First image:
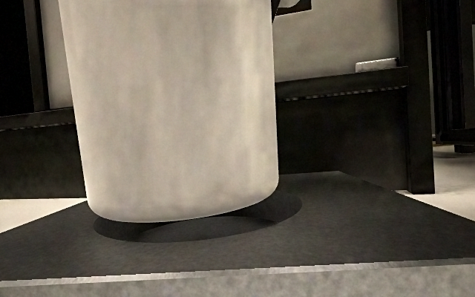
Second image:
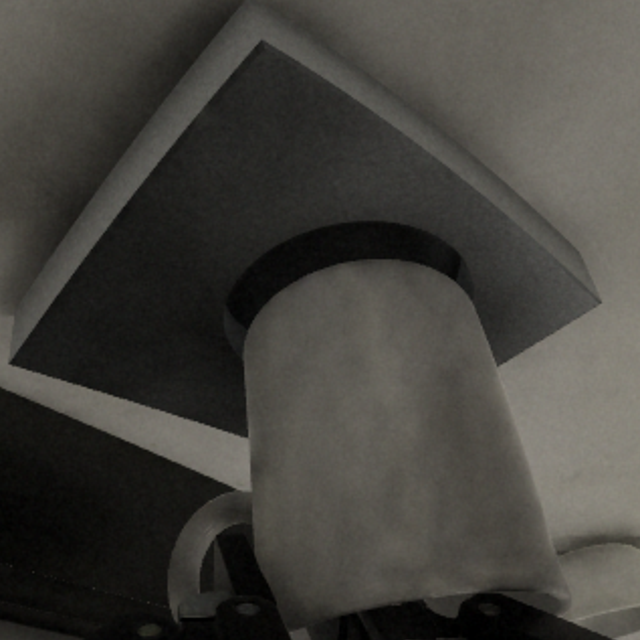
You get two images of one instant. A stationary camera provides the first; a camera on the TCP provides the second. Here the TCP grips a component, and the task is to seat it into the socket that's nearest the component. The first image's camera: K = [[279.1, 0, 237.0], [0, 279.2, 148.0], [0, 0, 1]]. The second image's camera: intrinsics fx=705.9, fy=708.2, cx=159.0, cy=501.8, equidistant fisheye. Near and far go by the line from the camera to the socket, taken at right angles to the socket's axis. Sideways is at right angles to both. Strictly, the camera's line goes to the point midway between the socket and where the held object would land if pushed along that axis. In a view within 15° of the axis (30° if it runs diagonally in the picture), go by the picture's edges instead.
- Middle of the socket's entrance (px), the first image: [202, 205]
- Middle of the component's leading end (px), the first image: [189, 198]
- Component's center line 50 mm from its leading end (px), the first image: [176, 56]
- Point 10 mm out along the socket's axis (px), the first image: [200, 177]
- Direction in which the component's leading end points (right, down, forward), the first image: [0.09, 1.00, 0.03]
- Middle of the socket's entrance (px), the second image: [350, 314]
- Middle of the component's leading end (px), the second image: [358, 331]
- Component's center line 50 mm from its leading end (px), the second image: [393, 503]
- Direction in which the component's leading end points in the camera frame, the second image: [-0.03, -0.91, 0.41]
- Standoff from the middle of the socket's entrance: 2 mm
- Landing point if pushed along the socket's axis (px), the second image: [357, 325]
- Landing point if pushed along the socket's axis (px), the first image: [190, 205]
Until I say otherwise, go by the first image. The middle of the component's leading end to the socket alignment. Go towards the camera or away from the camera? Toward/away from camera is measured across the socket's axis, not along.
Towards
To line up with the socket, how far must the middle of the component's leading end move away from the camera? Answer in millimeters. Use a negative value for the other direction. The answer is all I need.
-3
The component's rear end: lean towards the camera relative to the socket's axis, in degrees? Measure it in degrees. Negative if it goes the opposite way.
-0.2
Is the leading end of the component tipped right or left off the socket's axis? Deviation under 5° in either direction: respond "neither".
neither
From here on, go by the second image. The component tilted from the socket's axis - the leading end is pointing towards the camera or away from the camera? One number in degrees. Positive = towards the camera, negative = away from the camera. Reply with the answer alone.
+0.7
